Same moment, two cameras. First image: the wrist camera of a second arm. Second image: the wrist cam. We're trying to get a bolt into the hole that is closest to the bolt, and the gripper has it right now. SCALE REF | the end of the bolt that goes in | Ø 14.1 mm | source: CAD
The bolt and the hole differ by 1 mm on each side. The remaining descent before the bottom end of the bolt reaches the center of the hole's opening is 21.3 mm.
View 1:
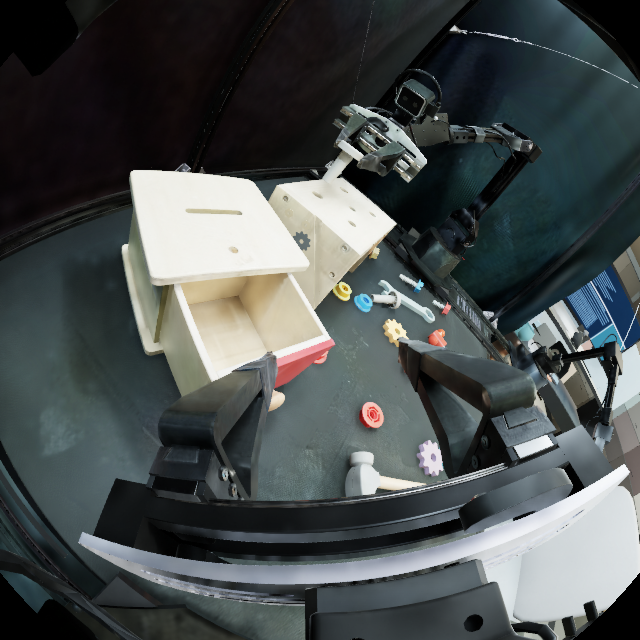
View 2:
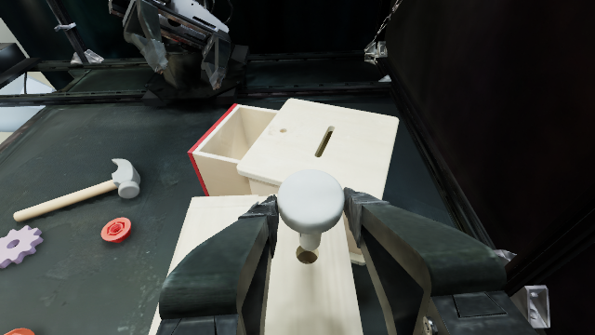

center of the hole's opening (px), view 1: (317, 194)
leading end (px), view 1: (326, 181)
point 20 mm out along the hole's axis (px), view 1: (325, 182)
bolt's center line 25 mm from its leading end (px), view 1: (338, 166)
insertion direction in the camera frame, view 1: [-0.53, 0.57, 0.64]
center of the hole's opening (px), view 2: (307, 253)
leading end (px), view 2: (309, 240)
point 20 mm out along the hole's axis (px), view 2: (307, 237)
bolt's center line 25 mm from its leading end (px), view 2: (310, 223)
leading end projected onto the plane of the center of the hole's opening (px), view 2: (309, 257)
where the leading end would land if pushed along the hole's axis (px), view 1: (317, 193)
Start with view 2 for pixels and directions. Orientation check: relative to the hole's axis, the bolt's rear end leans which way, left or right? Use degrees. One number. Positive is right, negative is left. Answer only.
0
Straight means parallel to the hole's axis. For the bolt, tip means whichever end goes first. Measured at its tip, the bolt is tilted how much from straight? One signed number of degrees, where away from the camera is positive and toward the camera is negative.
+7°
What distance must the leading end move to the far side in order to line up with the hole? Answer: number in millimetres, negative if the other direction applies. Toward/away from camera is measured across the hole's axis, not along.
+3
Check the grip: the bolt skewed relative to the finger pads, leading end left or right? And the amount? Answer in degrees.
0°
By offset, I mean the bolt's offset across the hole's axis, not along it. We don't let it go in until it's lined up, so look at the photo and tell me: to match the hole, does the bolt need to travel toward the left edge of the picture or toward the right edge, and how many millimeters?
Toward the left edge, 2 mm
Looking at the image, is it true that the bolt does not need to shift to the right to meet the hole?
Yes
